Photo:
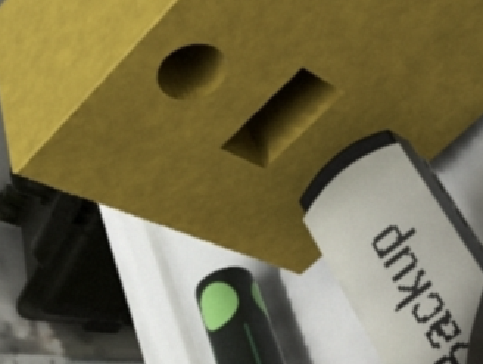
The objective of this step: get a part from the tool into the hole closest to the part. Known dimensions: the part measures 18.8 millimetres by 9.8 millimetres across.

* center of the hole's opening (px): [282, 120]
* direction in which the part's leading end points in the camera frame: [-0.47, -0.75, 0.47]
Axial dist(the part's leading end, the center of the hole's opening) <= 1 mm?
no
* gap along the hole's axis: 14 mm
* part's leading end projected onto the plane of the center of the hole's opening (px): [317, 102]
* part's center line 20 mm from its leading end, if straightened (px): [398, 258]
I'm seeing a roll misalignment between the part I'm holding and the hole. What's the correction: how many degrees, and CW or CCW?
5° CCW
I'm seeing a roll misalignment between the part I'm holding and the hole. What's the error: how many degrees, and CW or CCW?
5° CW
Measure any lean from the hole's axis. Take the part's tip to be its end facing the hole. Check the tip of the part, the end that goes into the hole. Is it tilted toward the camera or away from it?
Toward the camera
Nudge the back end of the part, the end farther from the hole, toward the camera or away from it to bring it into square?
Toward the camera
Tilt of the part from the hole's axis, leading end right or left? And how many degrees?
left, 4°
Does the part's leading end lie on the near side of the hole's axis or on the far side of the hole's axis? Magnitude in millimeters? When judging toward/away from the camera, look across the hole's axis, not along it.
0 mm
